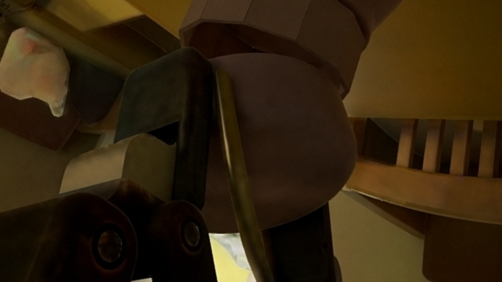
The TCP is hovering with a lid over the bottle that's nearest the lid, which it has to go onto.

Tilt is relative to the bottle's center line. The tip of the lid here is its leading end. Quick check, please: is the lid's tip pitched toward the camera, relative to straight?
No

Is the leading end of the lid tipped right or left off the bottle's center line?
left

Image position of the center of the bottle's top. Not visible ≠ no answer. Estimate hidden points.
(260,69)

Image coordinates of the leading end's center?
(238,126)

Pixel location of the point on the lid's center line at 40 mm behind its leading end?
(262,264)

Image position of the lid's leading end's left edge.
(131,122)

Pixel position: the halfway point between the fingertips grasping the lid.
(239,110)

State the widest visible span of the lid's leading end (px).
211 px

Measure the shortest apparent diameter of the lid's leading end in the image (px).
127 px

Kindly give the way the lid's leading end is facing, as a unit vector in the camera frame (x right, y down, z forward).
[-0.14, -0.74, 0.66]

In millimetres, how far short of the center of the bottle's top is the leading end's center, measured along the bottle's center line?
18.7 mm

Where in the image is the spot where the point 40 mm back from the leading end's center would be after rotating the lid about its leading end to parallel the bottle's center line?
(184,267)

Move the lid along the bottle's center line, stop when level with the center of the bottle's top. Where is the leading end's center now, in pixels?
(260,69)

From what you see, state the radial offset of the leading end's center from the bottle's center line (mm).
0.3 mm
